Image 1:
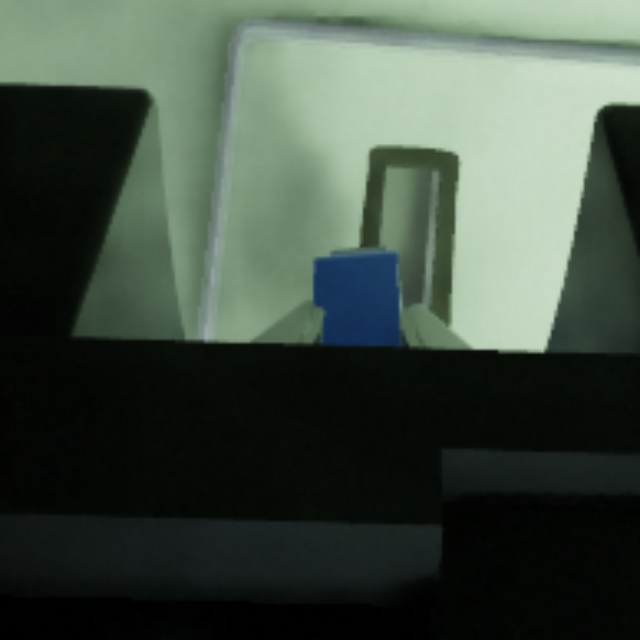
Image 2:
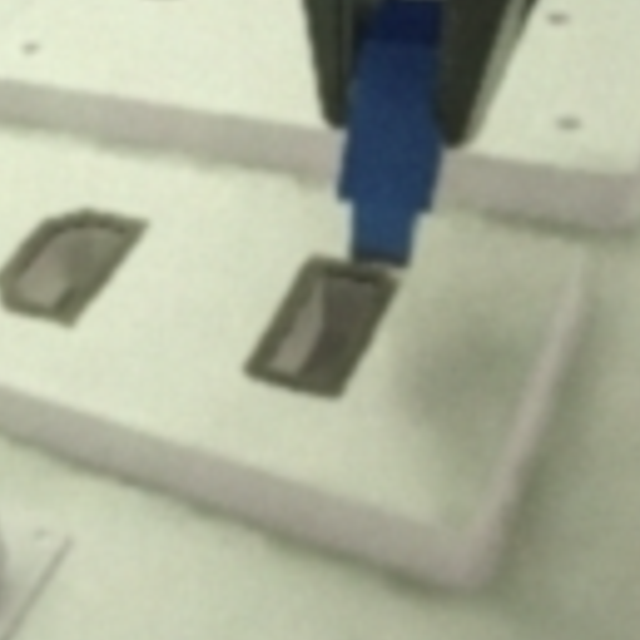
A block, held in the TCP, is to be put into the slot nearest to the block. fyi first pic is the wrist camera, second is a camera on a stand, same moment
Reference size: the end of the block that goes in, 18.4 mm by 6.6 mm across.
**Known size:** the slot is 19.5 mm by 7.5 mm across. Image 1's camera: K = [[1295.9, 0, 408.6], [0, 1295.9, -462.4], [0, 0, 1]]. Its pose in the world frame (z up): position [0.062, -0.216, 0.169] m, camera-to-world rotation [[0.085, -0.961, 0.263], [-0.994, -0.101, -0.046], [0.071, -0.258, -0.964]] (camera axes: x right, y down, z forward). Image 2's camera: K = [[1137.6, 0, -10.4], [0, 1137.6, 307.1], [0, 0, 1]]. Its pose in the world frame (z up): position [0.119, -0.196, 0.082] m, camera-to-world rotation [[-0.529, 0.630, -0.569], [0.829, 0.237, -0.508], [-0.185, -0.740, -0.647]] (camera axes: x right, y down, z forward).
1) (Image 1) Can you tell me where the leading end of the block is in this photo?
(363, 333)
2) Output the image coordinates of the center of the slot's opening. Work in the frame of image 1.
(407, 248)
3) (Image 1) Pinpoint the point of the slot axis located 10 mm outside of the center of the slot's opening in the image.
(412, 270)
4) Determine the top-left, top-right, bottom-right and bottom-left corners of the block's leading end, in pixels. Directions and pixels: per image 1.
(331, 249), (385, 245), (395, 419), (339, 424)
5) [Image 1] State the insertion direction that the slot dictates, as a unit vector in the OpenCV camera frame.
[-0.07, 0.26, 0.96]
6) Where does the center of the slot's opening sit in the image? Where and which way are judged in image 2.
(324, 322)
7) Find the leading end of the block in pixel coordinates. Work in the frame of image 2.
(392, 213)
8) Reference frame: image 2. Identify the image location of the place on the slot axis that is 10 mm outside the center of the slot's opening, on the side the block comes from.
(324, 260)
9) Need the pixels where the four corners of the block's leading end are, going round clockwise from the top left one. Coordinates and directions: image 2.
(377, 162), (433, 169), (408, 270), (347, 260)
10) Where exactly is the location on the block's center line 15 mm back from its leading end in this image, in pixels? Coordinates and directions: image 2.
(404, 106)
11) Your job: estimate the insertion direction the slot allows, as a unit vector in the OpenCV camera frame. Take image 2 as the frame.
[0.18, 0.74, 0.65]
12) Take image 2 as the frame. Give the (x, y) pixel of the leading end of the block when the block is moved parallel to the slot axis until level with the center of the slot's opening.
(387, 302)
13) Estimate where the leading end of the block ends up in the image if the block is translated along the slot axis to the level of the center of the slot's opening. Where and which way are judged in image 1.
(359, 297)
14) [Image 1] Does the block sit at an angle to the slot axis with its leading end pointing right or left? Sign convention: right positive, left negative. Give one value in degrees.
+3
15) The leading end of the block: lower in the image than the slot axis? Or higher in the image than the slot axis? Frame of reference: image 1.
Lower
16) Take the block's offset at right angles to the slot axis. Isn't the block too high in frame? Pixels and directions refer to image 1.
No
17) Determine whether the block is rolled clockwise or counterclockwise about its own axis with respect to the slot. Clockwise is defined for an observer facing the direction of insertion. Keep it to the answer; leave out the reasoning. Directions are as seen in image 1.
Counterclockwise
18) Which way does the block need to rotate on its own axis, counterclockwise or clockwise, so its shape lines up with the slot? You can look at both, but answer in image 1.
Clockwise
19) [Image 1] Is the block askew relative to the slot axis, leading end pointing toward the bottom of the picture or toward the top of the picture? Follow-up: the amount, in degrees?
2° down
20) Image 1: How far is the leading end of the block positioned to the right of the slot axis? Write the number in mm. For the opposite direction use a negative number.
-6.3
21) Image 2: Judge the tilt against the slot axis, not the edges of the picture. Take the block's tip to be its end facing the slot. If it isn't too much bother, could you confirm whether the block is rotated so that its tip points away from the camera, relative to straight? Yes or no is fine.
Yes
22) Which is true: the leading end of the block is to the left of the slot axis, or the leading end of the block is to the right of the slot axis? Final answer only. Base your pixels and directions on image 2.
Right
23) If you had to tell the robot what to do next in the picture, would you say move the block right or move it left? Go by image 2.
I'd say move it left.
